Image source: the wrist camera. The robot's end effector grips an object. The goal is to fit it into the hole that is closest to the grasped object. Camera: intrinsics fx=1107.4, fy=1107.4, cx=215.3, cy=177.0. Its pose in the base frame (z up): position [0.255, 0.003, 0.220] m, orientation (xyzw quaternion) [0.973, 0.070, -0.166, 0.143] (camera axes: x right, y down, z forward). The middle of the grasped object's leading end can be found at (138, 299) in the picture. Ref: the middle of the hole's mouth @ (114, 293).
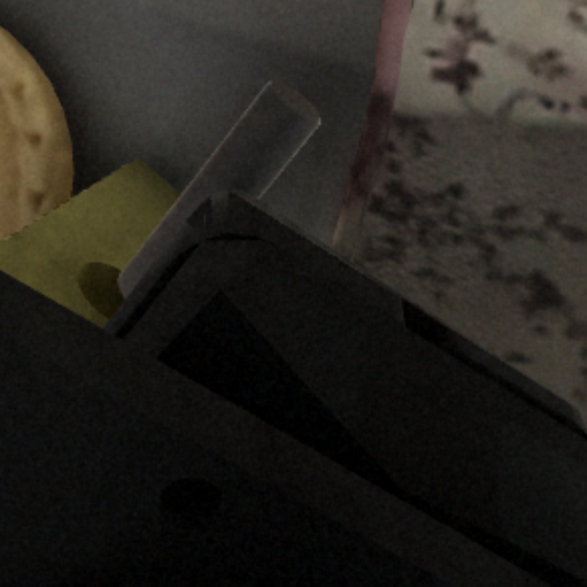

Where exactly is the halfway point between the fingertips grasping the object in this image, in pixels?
(220, 224)
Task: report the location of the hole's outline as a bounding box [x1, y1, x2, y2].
[77, 261, 150, 326]
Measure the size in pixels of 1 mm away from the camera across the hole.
3.1
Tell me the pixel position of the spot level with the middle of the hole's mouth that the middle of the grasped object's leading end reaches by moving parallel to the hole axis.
(115, 327)
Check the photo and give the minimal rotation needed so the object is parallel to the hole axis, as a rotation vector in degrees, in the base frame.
[1, -1, -1]
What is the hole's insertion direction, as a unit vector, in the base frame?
[-0.53, -0.85, 0.00]
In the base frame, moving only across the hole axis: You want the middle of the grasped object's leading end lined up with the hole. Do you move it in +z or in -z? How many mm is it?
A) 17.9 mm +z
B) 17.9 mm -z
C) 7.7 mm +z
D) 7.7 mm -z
D
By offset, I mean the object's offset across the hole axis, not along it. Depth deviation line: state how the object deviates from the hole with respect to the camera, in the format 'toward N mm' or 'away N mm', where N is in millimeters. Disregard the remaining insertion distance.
toward 8.2 mm
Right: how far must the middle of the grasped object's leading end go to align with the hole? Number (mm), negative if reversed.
-3.9
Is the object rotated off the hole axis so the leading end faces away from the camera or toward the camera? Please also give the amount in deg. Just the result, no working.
1.3° toward
